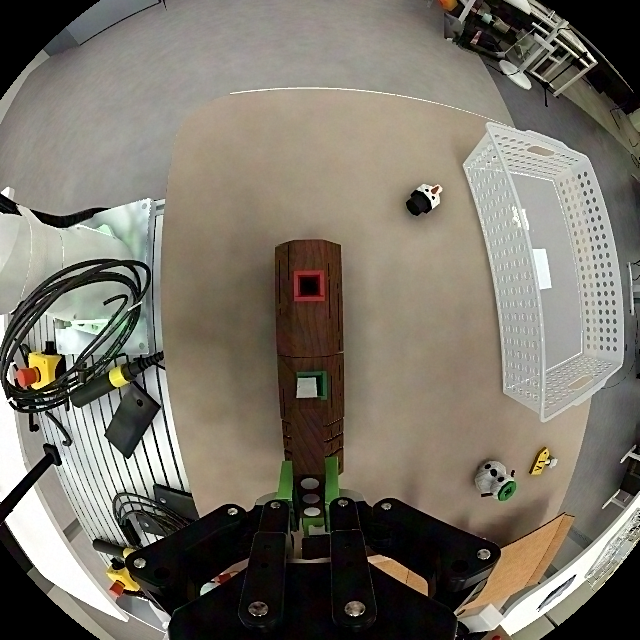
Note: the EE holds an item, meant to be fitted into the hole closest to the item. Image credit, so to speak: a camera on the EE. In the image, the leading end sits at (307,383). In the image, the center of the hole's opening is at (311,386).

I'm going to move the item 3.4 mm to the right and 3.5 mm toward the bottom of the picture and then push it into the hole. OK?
Not yet. Swing the item's back end 13.0 degrees toward the top of the picture, pivoting on its leading end. Then make that move, and slide it straight in.
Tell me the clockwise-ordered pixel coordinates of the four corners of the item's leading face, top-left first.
(299,376), (314,376), (314,389), (300,389)
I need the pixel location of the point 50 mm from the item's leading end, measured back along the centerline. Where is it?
(307,427)
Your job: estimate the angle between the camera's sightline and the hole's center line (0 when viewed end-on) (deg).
15.4 degrees
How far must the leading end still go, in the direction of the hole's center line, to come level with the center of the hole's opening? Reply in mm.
Can't tell exactly at this size: about 0 to 11 mm. A closer look would settle it.
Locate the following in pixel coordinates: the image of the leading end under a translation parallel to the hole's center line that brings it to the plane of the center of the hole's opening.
(307,381)
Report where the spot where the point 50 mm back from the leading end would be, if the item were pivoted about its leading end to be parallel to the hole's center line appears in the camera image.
(309,408)
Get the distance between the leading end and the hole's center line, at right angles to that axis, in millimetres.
4.9 mm
